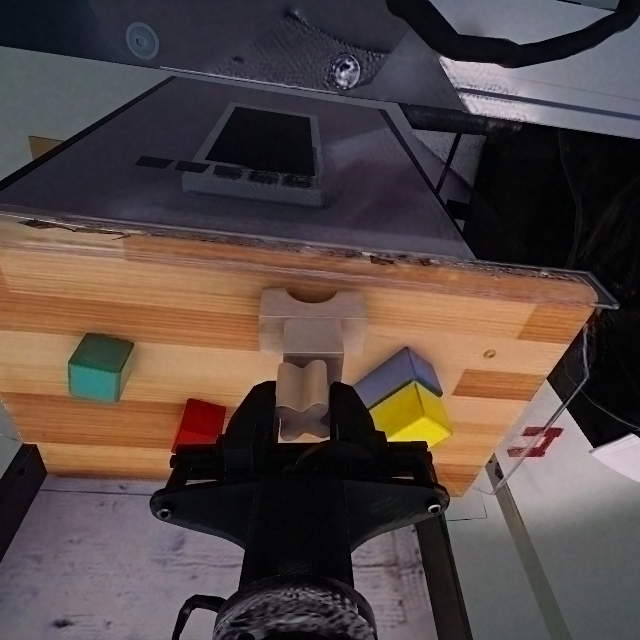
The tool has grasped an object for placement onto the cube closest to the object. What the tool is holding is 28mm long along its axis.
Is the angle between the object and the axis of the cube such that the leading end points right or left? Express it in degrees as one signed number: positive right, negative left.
1

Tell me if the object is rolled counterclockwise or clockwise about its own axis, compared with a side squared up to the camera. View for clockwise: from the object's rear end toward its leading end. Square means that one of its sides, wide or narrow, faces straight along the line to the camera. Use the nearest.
counterclockwise

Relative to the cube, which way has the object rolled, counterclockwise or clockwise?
counterclockwise

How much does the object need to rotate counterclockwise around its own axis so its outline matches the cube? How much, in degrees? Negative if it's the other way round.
-9

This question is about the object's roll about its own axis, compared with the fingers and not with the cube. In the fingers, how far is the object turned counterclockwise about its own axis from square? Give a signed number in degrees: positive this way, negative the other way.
7
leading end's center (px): [304, 378]
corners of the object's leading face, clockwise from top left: [276, 362], [325, 358], [330, 393], [284, 397]
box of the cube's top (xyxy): [282, 352, 345, 393]
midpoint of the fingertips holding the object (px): [304, 399]
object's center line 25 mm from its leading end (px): [303, 417]
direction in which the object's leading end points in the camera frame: [-0.02, -0.59, 0.81]
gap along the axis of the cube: 3.3 mm
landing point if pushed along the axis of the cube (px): [304, 373]
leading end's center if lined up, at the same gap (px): [313, 378]
